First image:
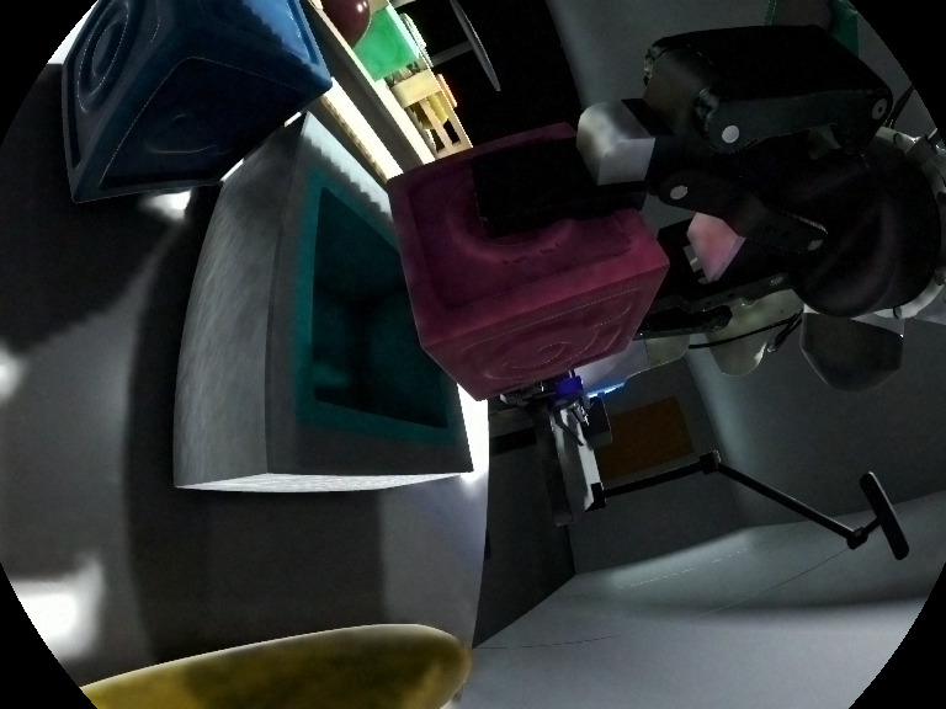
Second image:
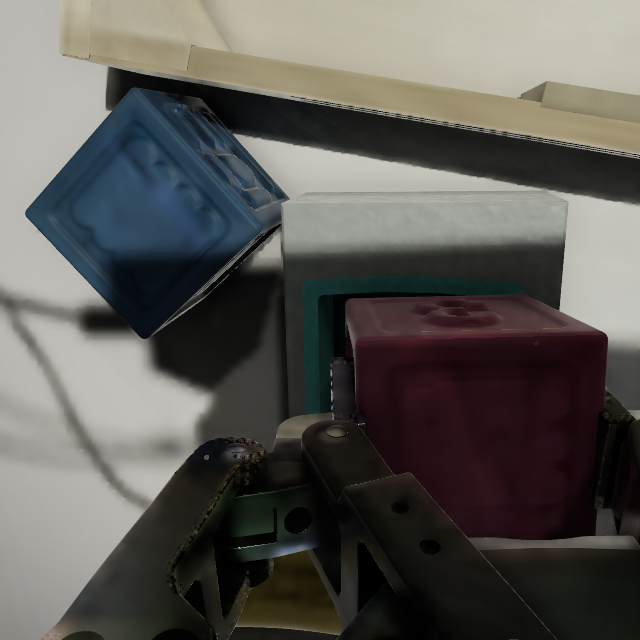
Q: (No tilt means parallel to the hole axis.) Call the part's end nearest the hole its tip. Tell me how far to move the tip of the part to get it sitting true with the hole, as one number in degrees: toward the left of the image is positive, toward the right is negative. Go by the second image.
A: -10°
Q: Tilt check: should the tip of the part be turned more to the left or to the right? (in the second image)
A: right
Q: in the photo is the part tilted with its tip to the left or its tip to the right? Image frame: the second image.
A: left
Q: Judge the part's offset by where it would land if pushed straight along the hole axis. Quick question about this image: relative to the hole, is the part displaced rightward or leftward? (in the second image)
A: It's displaced rightward.
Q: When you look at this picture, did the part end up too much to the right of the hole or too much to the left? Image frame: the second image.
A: right
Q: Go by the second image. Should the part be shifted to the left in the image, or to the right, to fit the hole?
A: It should be shifted to the left.
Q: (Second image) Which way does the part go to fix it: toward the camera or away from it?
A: Away from the camera, 4.4 mm.
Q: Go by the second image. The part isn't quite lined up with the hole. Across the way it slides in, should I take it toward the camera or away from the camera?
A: away
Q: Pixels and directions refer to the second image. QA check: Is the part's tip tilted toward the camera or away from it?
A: The tip is tilted 5° away from the camera.
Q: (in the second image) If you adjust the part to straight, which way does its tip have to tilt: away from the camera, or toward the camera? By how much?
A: Toward the camera, 5 degrees
